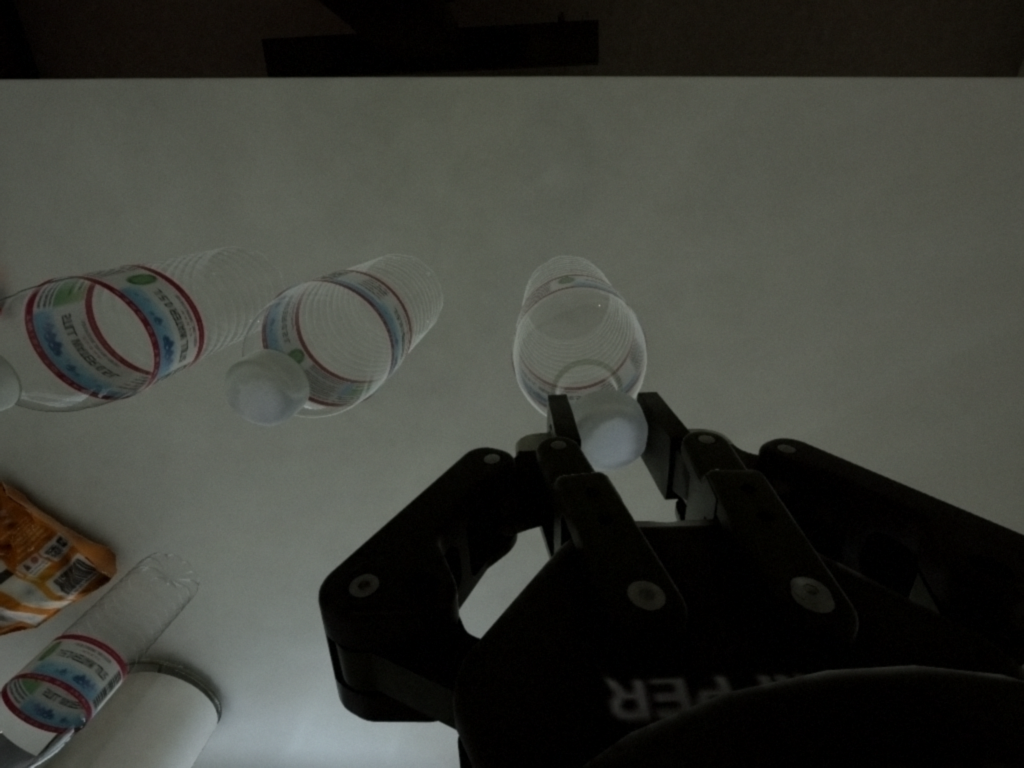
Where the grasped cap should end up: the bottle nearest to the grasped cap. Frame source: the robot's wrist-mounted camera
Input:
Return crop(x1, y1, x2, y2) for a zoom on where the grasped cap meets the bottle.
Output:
crop(550, 360, 700, 510)
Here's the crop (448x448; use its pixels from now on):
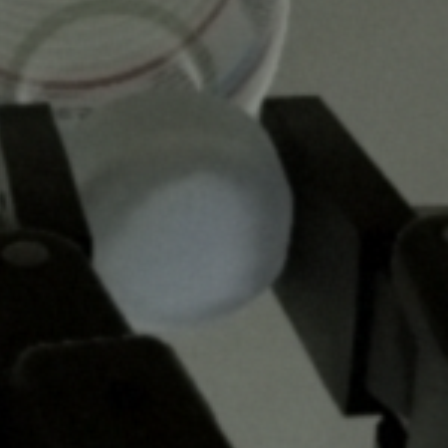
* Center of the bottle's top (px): (117, 134)
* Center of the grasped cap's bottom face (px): (159, 186)
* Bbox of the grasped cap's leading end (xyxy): [42, 85, 277, 278]
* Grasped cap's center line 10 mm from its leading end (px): (174, 236)
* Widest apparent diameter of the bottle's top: 187 px
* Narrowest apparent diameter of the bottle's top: 166 px
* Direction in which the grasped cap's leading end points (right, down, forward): [-0.01, -0.50, 0.86]
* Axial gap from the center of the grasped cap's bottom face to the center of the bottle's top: 3 mm
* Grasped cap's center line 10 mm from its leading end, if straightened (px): (170, 226)
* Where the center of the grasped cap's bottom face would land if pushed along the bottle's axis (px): (155, 173)
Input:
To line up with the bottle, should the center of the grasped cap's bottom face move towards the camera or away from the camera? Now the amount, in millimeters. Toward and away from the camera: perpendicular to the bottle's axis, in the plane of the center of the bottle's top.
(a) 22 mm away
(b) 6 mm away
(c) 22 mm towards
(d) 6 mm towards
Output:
d
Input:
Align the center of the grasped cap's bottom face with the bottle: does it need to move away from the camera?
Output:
No
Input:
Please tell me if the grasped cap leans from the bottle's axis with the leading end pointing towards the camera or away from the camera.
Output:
Towards
